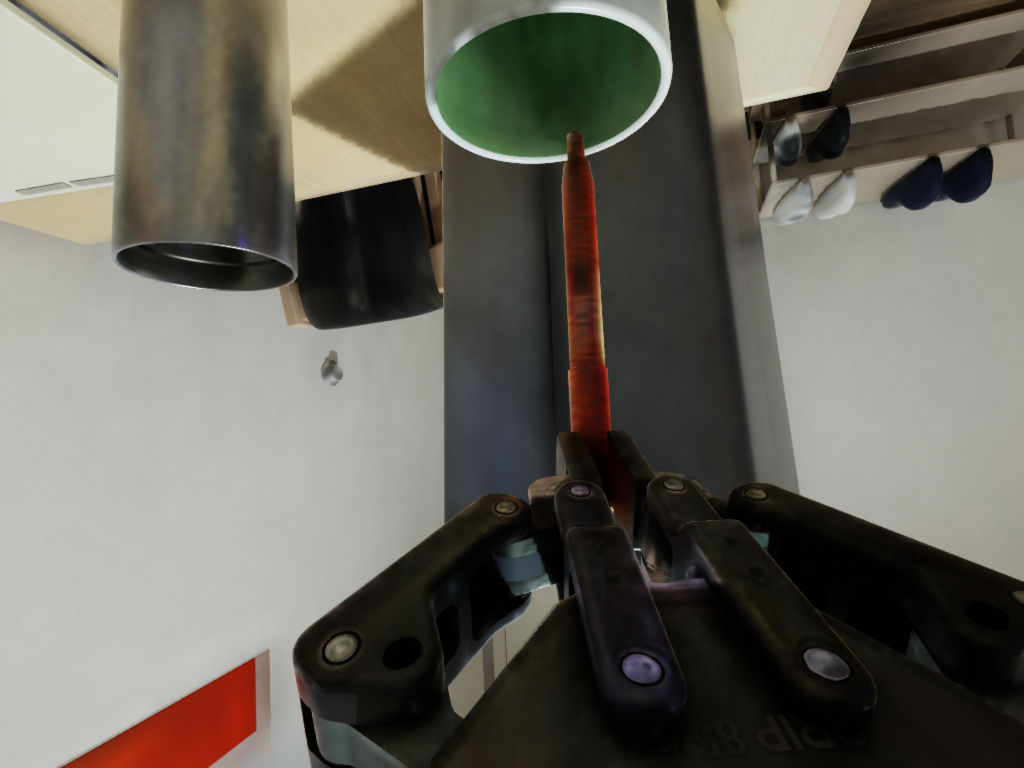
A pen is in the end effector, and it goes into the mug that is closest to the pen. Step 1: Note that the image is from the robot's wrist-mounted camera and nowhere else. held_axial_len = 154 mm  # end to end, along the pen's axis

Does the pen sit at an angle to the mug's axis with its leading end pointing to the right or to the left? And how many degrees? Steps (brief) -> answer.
Leading end at [575, 136]
50 mm back along its center line: [581, 256]
If it were straight, that would be at [583, 263]
The difference has a component of 2.0 px to the left
At about 2.75 px/mm, that's 2.0 / 2.75 = 0.7 mm
Its rear end leans asin(0.7 / 50) = 1° that way, so its leading end points to the right
Final answer: Right, 1°

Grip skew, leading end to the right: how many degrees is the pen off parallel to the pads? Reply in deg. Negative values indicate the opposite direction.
1

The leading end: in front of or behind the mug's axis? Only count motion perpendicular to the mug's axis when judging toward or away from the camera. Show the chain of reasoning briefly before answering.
Leading end at [575, 136], mug at [547, 102]
Gap along the axis ≈ 3.5 mm
Pushed straight in, it lands at [574, 127]
Its miss has a component of 27.6 px away from the viewer
Scale that way ≈ 1.61 px/mm
Offset = 27.6 / 1.61 = 17.1 mm
Final answer: Behind

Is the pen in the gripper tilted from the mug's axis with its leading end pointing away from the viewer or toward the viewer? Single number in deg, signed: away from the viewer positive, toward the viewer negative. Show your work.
If it were straight, the pen would be seen about 60° from end-on
It's seen about 52° from end-on
Its rear end leans 60 - 52 = 8° toward the viewer, so its leading end points away from the viewer
Final answer: 8
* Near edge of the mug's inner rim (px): [538, 15]
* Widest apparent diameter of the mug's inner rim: 229 px
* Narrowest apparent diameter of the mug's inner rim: 143 px
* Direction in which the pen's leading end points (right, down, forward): [-0.02, -0.98, 0.22]
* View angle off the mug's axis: 57°
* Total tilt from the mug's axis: 8°
